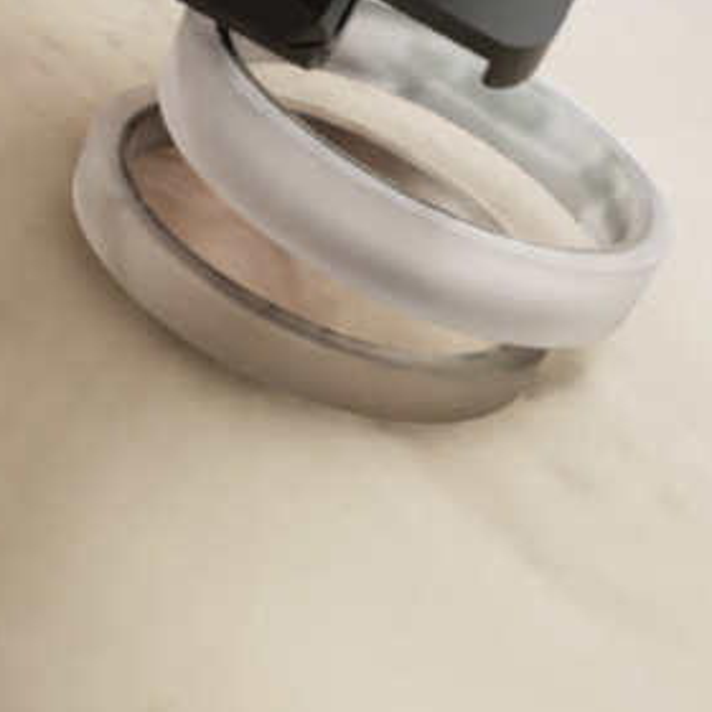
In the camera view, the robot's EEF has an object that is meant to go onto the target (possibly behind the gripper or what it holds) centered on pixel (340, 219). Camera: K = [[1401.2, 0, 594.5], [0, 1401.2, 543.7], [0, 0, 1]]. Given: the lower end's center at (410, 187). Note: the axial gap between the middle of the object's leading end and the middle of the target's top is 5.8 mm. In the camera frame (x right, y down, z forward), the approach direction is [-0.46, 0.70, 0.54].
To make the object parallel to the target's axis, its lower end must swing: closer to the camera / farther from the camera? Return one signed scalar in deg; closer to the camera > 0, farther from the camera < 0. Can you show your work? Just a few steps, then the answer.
If it were straight, the object would be seen about 66° from end-on
It's seen about 67° from end-on
Its top leans 67 - 66 = 1° farther from the camera, so its lower end points closer to the camera
=> -1
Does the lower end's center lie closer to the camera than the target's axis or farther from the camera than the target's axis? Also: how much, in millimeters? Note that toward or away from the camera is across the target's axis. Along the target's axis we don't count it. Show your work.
Lower end at (410, 187), target at (340, 219)
Gap along the axis ≈ 5.8 mm
Pushed straight on, it lands at (398, 214)
Its miss has a component of 30.8 px farther from the camera
Scale that way ≈ 2.39 px/mm
Offset = 30.8 / 2.39 = 12.9 mm
=> farther, 12.9 mm
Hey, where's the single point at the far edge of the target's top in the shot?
(382, 134)
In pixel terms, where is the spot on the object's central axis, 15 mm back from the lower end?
(444, 116)
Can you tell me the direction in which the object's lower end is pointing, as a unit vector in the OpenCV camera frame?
[-0.47, 0.71, 0.53]
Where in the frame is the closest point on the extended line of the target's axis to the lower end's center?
(352, 191)
